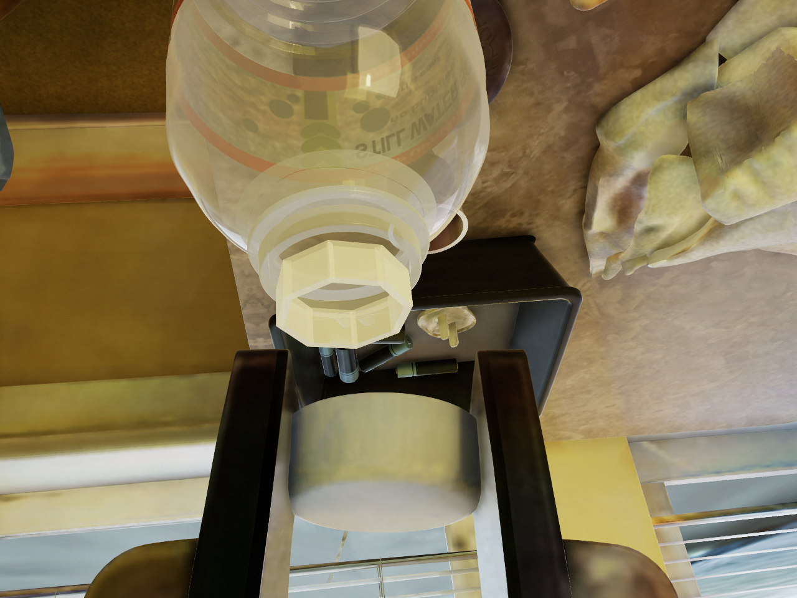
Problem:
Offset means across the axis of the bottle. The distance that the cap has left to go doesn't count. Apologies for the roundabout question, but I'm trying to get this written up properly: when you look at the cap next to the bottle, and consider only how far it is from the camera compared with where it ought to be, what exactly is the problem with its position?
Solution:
It's too close to the camera
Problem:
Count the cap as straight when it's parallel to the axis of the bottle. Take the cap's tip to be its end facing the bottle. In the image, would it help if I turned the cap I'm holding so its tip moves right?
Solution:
No
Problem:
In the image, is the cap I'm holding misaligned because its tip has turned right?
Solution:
Yes
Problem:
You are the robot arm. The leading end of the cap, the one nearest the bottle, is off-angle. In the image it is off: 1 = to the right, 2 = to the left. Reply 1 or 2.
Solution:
1
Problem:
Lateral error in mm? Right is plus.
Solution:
4.4 mm
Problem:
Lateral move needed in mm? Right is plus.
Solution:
-4.4 mm
